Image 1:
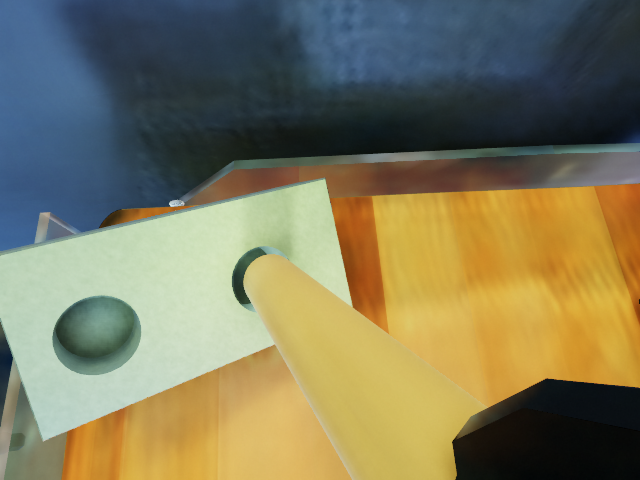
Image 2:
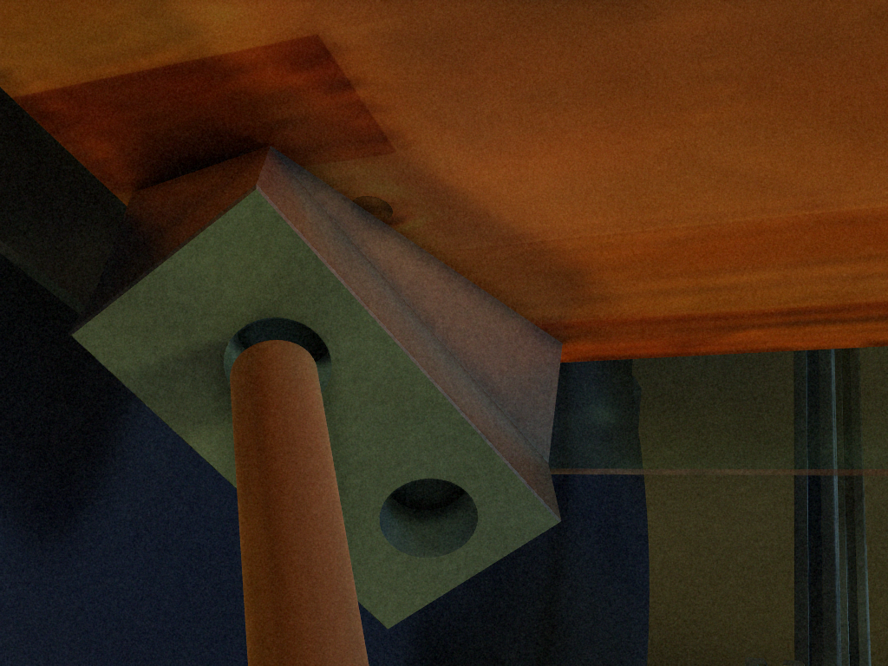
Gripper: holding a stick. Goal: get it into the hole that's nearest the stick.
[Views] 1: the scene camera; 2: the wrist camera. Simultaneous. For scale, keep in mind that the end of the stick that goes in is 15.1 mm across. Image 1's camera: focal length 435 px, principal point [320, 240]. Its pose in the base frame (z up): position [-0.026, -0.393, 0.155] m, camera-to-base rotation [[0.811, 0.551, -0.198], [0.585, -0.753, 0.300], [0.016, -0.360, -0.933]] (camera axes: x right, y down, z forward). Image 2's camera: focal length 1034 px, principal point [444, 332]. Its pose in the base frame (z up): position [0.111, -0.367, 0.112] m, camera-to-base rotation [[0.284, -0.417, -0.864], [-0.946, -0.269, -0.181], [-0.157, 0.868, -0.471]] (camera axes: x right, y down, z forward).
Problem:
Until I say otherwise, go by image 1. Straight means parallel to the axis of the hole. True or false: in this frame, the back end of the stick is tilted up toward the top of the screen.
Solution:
False
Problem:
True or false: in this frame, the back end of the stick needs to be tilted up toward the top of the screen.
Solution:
True
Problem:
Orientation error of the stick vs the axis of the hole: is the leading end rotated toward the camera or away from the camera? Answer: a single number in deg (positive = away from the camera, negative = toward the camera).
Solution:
9
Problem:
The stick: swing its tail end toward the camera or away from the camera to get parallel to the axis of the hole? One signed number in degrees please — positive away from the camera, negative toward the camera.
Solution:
9
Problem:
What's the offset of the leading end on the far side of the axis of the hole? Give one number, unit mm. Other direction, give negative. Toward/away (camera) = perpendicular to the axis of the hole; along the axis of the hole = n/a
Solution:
0.4
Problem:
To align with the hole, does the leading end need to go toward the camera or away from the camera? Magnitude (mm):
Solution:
toward, 0.4 mm
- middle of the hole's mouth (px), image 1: [263, 279]
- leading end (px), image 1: [270, 280]
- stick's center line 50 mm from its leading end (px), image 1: [327, 347]
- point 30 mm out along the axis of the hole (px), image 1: [314, 294]
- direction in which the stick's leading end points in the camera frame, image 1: [-0.30, -0.14, 0.94]
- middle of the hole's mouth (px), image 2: [277, 365]
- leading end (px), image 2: [273, 373]
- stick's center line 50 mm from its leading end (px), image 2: [303, 597]
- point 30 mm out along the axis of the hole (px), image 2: [257, 462]
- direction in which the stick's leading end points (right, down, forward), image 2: [-0.21, -0.57, 0.79]
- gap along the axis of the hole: 3.6 mm
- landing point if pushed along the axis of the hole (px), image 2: [275, 363]
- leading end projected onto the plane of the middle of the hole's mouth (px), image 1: [265, 279]
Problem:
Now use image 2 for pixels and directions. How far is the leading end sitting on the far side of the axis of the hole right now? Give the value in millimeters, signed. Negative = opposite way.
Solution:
-0.3
